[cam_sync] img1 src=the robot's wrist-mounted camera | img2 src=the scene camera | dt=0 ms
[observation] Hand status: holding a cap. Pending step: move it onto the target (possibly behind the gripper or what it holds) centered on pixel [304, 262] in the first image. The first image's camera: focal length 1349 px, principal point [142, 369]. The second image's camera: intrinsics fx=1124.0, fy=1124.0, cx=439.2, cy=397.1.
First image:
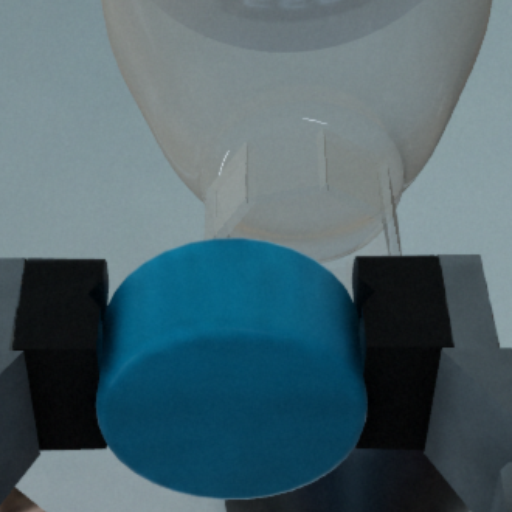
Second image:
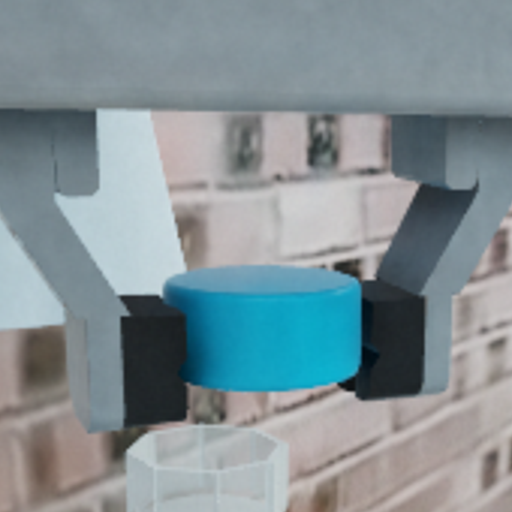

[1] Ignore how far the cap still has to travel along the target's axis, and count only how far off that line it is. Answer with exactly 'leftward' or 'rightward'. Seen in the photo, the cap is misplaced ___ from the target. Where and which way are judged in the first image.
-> leftward
